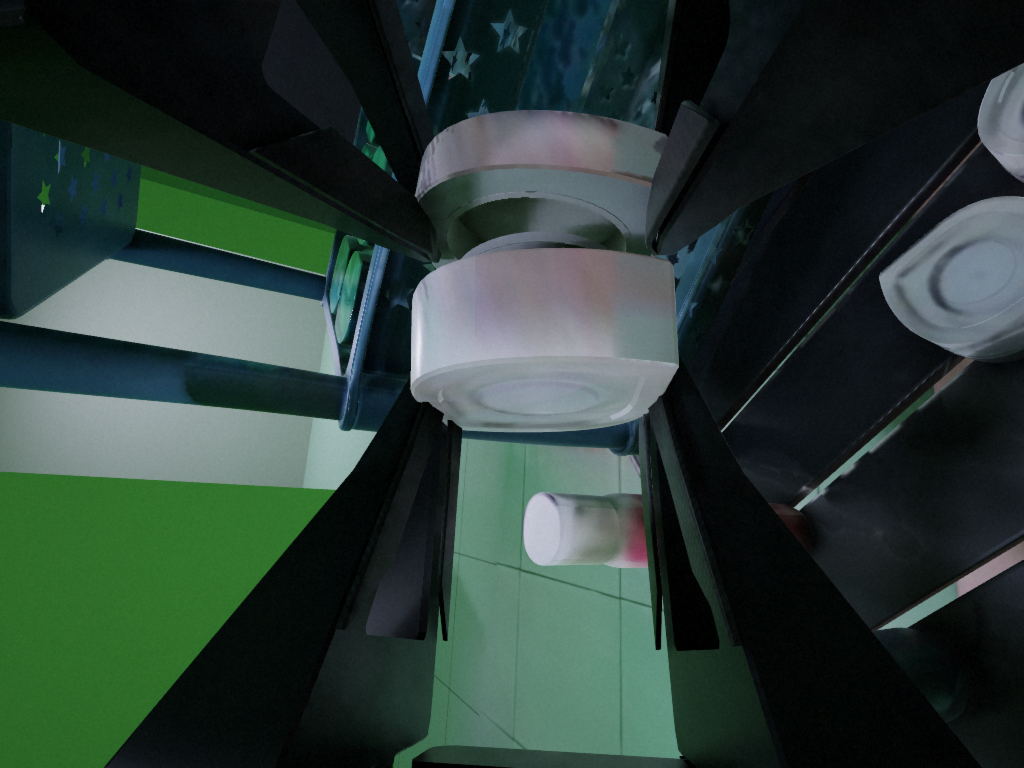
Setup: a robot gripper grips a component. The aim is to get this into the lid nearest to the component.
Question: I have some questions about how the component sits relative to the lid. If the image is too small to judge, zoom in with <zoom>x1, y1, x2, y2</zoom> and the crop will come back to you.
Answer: <zoom>350, 140, 730, 520</zoom>
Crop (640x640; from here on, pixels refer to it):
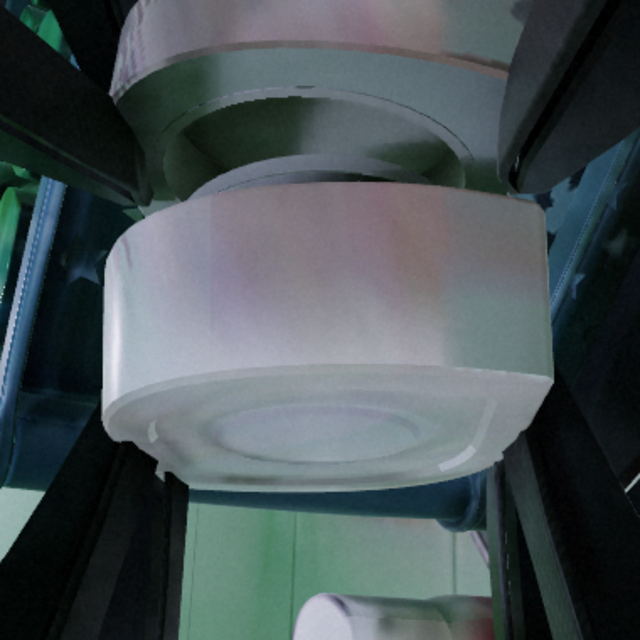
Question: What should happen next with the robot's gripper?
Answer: Swing the component's rear end 5.1° left and 3.7° away from the camera, pivoting on its leading end. Shift the component 0.8 mm left and 2.4 mm towards the camera. Then slide it straight in.
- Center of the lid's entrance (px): [312, 187]
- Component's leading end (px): [314, 234]
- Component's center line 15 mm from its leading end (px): [316, 343]
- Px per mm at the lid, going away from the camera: 3.9
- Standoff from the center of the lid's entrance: 5.3 mm
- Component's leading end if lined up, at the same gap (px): [309, 225]
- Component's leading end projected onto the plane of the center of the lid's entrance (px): [317, 196]
